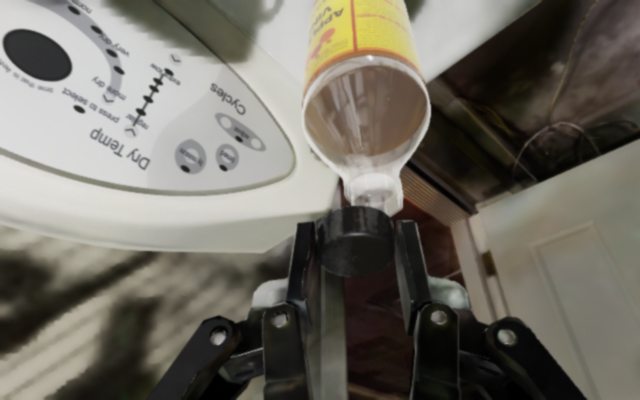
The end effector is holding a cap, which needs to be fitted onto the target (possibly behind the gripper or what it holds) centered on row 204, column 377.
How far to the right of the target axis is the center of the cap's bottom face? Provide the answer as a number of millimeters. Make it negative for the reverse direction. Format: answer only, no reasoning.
-10

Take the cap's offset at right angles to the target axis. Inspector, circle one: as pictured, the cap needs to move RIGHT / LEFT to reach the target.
Right

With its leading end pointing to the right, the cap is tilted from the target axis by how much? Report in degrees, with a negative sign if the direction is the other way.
+1

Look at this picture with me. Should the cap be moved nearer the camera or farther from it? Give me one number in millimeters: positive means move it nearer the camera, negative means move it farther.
-14 mm

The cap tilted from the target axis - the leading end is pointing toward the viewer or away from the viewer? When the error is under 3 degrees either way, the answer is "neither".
neither
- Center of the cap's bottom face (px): [355, 229]
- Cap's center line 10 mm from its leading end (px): [356, 250]
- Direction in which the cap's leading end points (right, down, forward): [0.01, -0.75, 0.66]
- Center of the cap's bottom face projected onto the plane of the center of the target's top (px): [352, 185]
